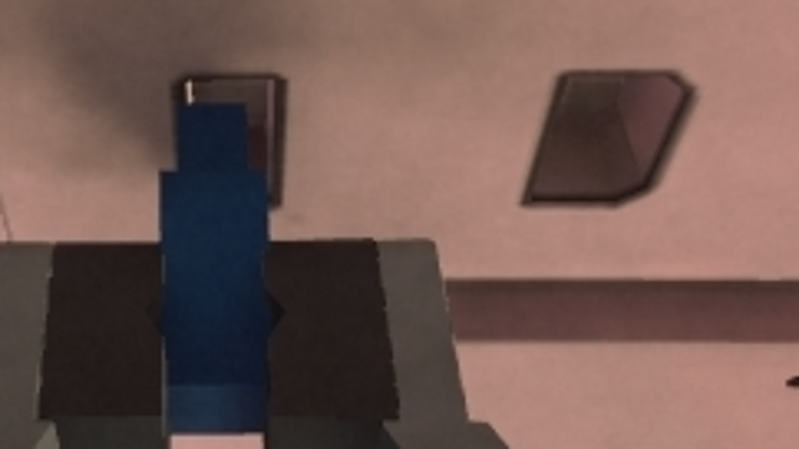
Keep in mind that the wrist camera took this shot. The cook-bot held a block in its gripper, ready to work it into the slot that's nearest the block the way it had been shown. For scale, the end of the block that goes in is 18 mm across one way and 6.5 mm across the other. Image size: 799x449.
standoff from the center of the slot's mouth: 3 mm
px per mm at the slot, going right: 9.9
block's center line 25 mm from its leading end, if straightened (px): (216, 400)
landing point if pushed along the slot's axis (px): (214, 135)

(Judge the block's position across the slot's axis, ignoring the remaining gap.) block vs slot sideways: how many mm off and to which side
2 mm, left
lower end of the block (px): (214, 160)

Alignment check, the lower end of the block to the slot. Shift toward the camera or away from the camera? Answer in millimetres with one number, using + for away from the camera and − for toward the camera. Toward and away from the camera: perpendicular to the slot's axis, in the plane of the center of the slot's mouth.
2
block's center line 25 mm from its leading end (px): (219, 402)
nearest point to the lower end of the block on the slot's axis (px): (232, 170)
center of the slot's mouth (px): (231, 146)

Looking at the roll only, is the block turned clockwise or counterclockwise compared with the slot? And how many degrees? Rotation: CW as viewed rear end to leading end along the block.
counterclockwise, 1°
